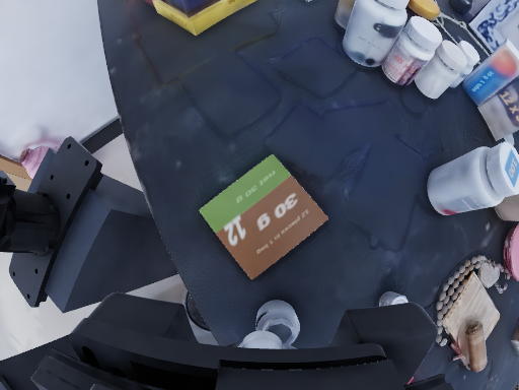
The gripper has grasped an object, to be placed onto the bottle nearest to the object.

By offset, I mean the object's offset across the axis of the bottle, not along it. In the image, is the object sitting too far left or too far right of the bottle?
Left

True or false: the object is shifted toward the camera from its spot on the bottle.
False

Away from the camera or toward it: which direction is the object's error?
Away from the camera.

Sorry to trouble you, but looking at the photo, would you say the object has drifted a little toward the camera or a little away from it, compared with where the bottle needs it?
away
